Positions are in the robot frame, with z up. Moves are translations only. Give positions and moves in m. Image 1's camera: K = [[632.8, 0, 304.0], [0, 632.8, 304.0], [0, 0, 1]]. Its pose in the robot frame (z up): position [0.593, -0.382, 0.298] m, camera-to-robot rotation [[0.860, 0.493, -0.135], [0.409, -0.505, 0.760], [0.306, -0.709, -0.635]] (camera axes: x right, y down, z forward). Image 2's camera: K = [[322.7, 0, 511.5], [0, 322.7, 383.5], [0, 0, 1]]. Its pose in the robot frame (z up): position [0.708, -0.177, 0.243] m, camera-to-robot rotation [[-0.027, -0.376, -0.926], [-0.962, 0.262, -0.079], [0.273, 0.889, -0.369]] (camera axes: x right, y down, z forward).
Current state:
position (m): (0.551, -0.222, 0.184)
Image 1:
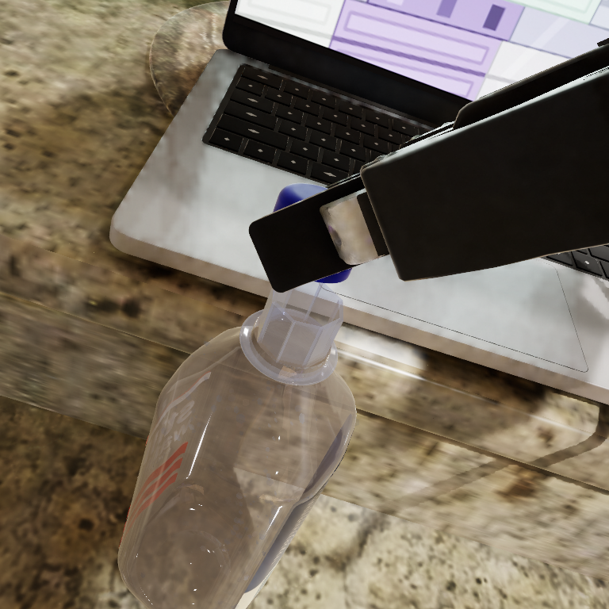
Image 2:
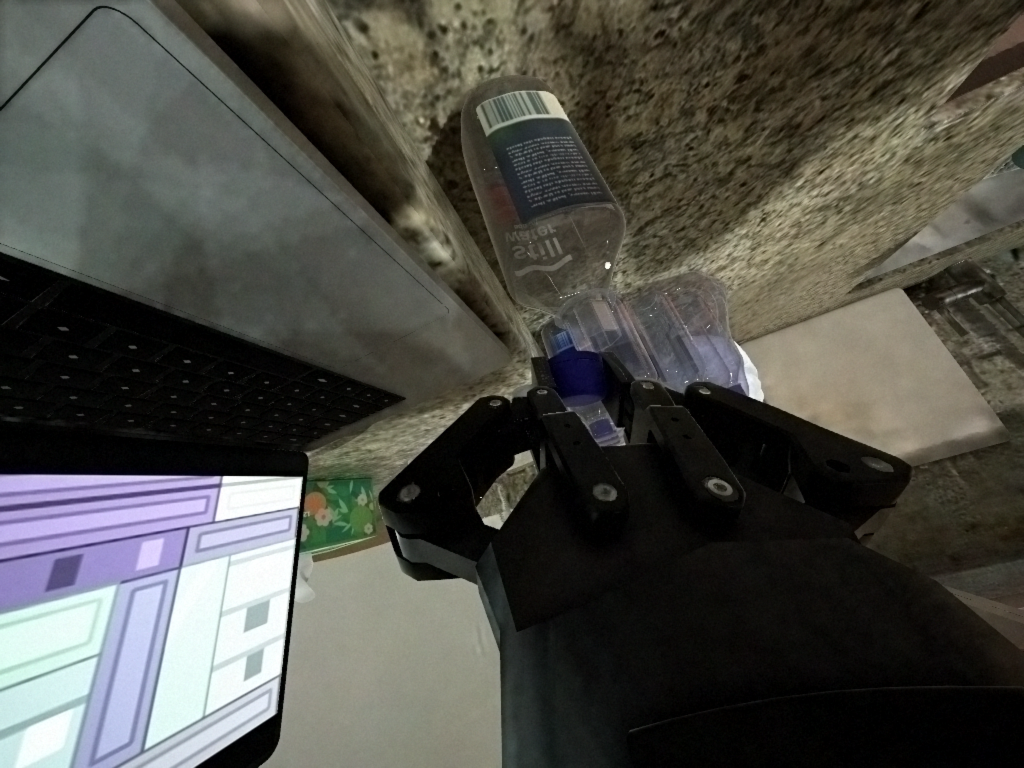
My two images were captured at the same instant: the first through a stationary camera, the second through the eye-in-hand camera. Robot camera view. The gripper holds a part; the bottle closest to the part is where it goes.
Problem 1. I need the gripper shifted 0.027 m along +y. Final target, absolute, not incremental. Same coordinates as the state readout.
(0.551, -0.195, 0.184)

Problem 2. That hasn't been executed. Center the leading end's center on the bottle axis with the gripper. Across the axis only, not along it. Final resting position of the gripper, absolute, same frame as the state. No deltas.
(0.560, -0.236, 0.184)
